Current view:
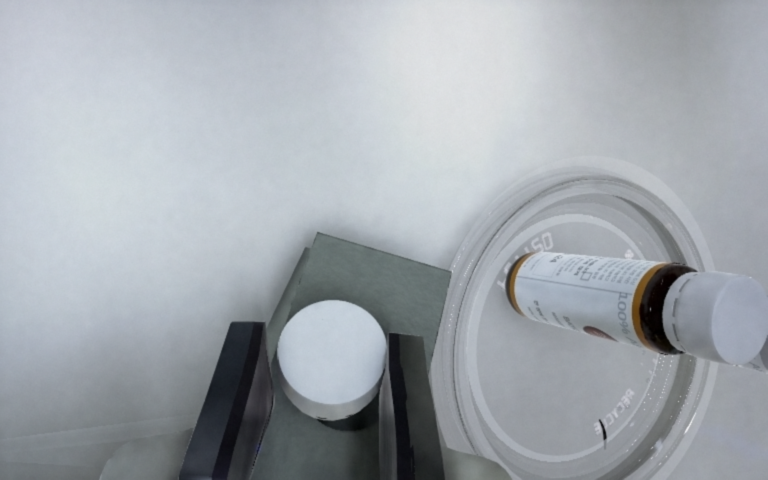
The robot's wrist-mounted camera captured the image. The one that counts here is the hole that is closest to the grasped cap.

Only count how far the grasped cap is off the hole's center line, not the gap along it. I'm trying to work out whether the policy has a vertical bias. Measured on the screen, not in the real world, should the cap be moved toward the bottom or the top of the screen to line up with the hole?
Top

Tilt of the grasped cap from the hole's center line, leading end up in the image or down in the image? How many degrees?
down, 6 degrees

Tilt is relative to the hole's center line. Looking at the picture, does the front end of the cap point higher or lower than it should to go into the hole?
lower

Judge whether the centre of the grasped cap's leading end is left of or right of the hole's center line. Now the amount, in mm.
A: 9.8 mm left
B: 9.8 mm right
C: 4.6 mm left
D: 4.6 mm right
C
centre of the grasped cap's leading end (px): [331, 371]
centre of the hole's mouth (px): [348, 380]
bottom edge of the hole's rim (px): [347, 431]
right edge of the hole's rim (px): [396, 381]
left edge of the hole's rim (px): [299, 379]
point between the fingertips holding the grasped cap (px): [330, 365]
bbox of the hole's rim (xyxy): [299, 332, 396, 431]
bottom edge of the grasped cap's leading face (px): [329, 421]
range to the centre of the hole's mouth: 13.9 cm
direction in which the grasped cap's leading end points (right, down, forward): [-0.11, 0.51, 0.85]
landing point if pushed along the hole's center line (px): [328, 384]
